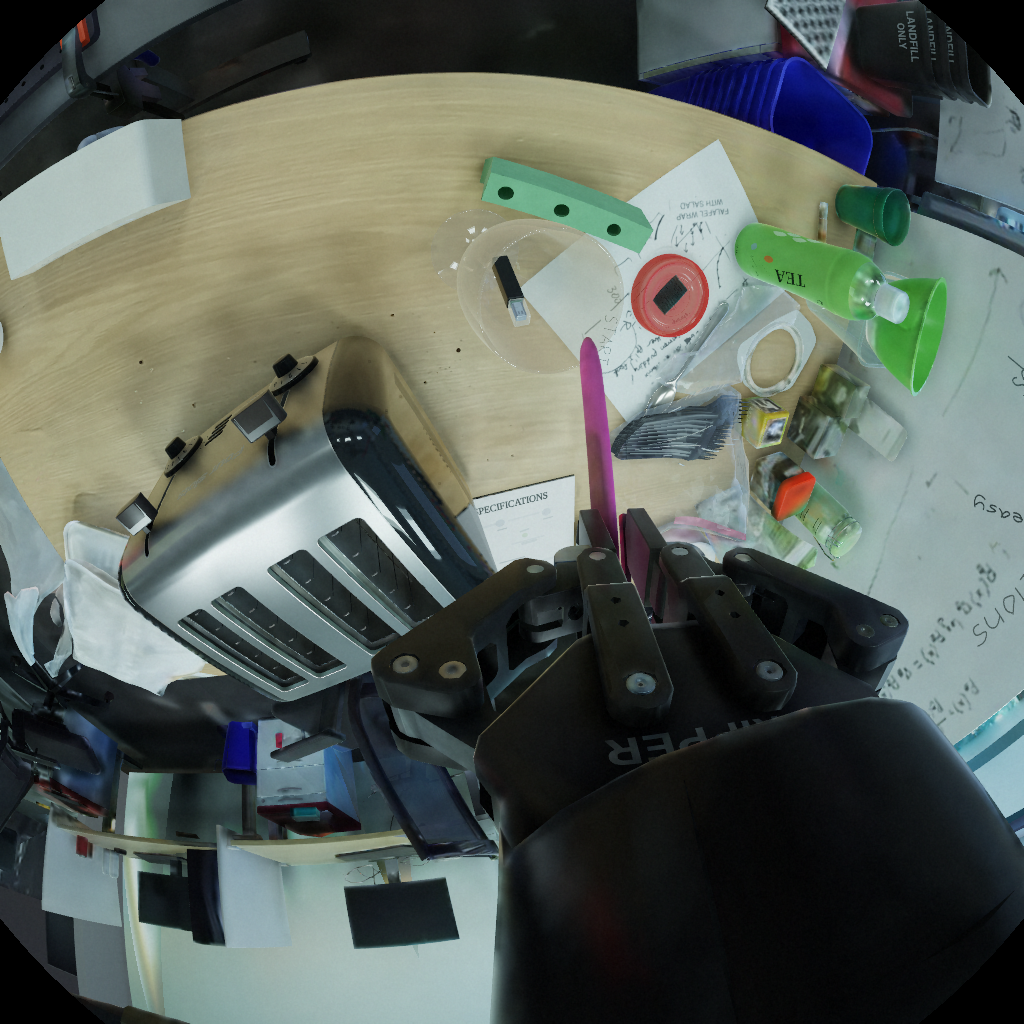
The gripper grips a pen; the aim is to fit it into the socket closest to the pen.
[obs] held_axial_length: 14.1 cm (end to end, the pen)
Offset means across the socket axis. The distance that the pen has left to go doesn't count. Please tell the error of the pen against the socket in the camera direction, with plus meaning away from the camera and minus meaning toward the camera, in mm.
-2.2 mm

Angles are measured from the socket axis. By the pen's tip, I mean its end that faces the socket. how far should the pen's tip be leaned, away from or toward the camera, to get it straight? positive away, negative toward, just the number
+13°

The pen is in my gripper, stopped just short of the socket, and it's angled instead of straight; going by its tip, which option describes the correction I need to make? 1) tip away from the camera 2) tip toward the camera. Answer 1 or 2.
1
